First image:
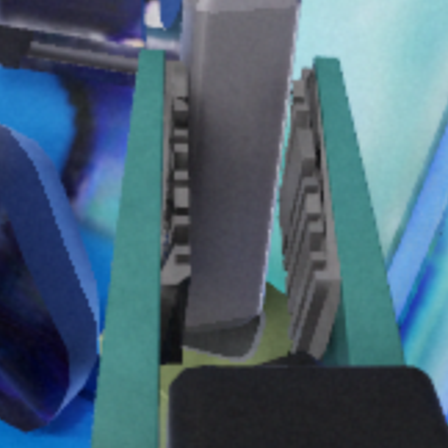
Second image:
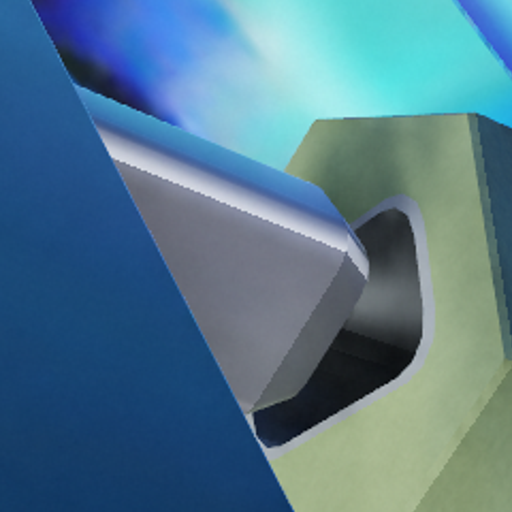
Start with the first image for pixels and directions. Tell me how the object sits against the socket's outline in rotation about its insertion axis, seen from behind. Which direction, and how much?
Counterclockwise, 32 degrees
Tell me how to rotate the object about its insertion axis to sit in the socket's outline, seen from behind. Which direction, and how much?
Clockwise, 32 degrees
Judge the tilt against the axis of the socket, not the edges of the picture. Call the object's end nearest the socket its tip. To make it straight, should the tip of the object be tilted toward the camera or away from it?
The tip should be tilted 3° away from the camera.
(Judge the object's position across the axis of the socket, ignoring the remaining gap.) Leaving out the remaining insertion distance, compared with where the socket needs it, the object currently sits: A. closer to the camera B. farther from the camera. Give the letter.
A
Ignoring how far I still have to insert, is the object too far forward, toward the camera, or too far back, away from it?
It's too far forward.
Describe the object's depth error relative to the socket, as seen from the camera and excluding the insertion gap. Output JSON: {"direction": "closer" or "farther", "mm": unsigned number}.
{"direction": "closer", "mm": 0.7}
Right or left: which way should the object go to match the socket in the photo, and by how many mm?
Left, 1.7 mm
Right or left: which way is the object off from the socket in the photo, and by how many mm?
Right, 1.7 mm
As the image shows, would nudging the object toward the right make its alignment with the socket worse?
Yes
